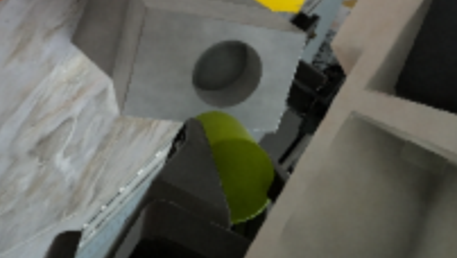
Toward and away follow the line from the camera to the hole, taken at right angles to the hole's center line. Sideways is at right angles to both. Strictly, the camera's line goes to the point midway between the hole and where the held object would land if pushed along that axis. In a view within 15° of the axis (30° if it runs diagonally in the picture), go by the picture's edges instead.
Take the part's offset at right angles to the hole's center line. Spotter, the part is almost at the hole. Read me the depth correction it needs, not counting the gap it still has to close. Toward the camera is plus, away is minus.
+16.4 mm
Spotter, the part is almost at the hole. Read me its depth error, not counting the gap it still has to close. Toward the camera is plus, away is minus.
-16.4 mm
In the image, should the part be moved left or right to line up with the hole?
Right
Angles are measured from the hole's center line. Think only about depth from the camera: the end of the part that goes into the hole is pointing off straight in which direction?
Away from the camera
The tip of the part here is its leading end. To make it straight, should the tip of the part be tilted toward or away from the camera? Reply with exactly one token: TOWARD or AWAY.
TOWARD
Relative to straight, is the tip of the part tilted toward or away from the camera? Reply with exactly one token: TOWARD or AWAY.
AWAY
